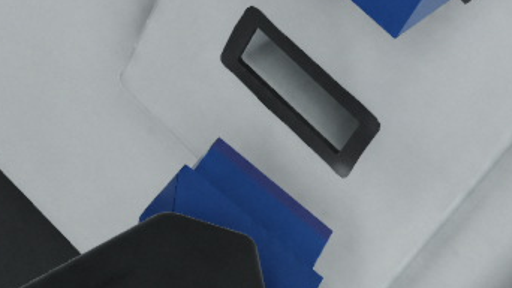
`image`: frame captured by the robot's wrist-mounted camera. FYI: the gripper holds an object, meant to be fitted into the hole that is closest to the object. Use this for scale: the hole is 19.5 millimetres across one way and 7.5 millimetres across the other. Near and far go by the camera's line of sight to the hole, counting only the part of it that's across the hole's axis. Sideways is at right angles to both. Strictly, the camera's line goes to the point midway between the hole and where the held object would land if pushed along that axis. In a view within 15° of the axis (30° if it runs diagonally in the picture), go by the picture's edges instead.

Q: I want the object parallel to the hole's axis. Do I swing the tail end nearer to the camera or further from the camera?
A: Further
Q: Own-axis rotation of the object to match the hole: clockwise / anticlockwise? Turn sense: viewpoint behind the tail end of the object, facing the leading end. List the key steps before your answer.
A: Across its leading end, its midline runs from (205, 151) to (319, 245)
Matched to the hole, that would run from (201, 156) to (323, 240)
So it's rolled about 6° clockwise
Answer: Anticlockwise
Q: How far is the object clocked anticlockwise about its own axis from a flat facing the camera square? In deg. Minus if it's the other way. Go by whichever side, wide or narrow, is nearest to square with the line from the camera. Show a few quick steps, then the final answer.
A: Across its leading end, its midline runs from (205, 151) to (319, 245)
Square to the camera, that would run from (201, 157) to (324, 239)
So it's rolled about 8° clockwise
Answer: -8
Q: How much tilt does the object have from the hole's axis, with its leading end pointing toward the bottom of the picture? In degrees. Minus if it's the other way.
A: -12
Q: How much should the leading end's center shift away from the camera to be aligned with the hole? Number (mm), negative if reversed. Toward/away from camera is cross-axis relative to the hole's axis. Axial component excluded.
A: +0.2
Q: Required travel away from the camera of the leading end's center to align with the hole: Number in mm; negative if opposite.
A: +0.2
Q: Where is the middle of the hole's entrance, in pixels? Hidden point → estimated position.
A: (296, 90)
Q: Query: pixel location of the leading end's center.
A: (262, 198)
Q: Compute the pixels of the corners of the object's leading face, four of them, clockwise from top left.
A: (218, 136), (333, 231), (304, 259), (192, 166)
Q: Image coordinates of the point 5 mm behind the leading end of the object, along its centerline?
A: (247, 220)
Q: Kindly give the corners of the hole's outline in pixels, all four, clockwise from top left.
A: (256, 25), (361, 123), (337, 156), (236, 60)
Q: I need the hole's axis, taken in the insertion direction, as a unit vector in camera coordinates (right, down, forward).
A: [0.64, -0.40, 0.66]
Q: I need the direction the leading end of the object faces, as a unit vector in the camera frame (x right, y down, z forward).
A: [0.41, -0.46, 0.79]
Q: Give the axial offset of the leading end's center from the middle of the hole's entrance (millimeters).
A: 16.6 mm
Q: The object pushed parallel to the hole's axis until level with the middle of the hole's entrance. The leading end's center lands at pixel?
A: (335, 141)
